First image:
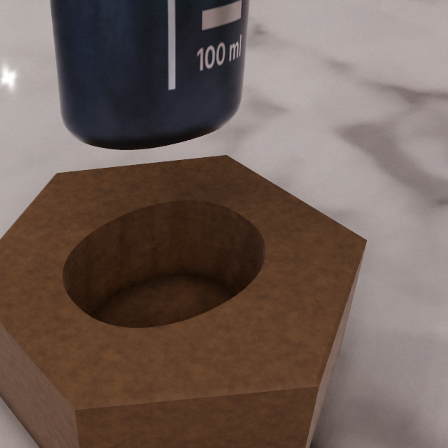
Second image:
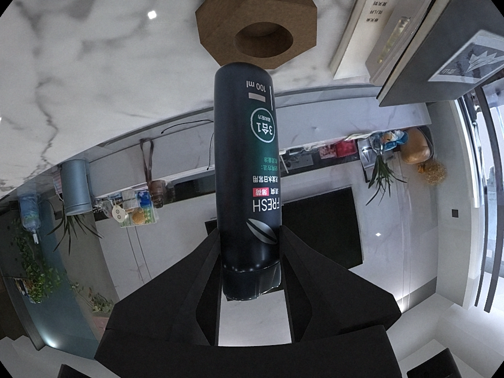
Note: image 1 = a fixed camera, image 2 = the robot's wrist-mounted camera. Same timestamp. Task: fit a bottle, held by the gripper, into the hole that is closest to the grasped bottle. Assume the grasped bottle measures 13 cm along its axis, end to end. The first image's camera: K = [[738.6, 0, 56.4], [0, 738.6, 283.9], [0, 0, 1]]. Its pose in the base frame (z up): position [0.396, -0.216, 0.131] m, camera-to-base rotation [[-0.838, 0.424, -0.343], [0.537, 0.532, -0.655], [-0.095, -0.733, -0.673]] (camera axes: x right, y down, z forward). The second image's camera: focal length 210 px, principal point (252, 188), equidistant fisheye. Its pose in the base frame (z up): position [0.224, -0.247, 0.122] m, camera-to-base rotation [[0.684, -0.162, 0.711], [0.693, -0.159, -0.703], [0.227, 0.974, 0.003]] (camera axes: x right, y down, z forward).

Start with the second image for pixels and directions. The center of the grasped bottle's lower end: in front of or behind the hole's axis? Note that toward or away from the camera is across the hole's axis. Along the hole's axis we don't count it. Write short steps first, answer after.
The second image: leading end at (244, 74), hole at (264, 41)
The first image: leading end at (150, 124), hole at (164, 258)
Let g be the gap along the axis, d the offset away from the second image's camera, and s the offset to the right in the second image
s ≈ -18.6 mm
In the second image it looks 15.7 mm out along the axis: 0.79 g + 0.61 d + 0.05 s = 15.7
In the first image it looks -2.7 mm across the axis (right is positive): -1.0 d + 0.07 s = -2.7
Solving: g = 20.0 mm, d = 1.4 mm
Answer: behind
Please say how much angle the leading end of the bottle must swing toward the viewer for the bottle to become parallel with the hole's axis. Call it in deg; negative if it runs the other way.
2
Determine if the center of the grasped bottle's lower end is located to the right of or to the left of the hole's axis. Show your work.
Leading end at (244, 74), hole at (264, 41)
Gap along the axis ≈ 20.0 mm
Pushed straight in, it lands at (237, 50)
Its miss has a component of 28.7 px to the left
Scale that way ≈ 1.54 px/mm
Offset = 28.7 / 1.54 = 18.6 mm
Answer: left
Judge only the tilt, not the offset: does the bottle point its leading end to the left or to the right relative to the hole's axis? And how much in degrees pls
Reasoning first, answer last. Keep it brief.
Leading end at (244, 74)
50 mm back along its center line: (247, 151)
If it were straight, that would be at (263, 149)
The difference has a component of 15.9 px to the left
At about 1.78 px/mm, that's 15.9 / 1.78 = 8.9 mm
Its rear end leans asin(8.9 / 50) = 10° that way, so its leading end points to the right
Answer: 10° right
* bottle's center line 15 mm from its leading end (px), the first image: (152, 49)
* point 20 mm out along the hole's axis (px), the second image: (273, 65)
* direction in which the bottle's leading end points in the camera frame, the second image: [-0.04, -1.00, 0.00]
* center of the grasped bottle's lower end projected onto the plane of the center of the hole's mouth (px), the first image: (151, 204)
